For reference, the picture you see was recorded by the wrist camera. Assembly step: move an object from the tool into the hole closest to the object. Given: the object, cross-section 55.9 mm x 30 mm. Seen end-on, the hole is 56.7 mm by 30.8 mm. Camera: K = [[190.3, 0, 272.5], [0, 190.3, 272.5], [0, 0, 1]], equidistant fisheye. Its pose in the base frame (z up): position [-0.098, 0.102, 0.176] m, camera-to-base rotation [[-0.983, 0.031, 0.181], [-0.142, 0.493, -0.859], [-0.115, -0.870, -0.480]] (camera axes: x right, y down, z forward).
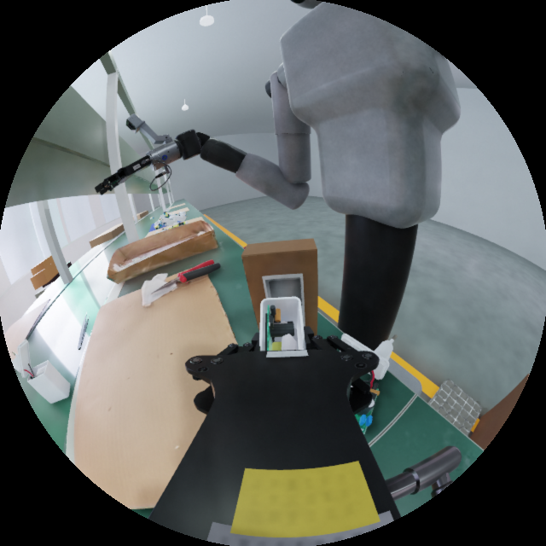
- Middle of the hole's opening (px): (285, 304)
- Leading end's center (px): (282, 314)
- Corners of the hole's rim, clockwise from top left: (265, 279), (300, 277), (303, 324), (273, 325)
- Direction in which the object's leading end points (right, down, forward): [-0.01, -0.76, 0.65]
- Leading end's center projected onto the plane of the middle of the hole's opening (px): (282, 303)
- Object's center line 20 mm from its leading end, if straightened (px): (281, 331)
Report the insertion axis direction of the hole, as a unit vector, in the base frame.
[0.07, -1.00, 0.00]
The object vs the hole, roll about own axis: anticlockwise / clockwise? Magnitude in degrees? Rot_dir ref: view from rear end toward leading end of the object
3° clockwise
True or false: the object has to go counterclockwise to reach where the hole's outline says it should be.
True.
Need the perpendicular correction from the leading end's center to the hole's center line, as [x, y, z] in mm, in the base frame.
[-2.7, -0.2, -0.6]
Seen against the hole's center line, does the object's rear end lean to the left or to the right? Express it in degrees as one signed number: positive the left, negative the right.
-5
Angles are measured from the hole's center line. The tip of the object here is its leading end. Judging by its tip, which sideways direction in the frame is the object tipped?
Left
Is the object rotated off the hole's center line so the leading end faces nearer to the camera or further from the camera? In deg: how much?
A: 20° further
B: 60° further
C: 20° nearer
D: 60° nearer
C
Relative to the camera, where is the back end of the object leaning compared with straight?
Away from the camera
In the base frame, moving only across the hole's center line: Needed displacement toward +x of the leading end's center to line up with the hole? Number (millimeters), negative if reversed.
-2.7
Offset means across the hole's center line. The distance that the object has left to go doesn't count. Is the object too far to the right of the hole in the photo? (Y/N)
N
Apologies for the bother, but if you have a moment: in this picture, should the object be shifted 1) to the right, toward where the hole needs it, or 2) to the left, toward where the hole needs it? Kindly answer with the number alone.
1
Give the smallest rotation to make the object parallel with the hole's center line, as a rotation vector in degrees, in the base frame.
[20, 1, -2]
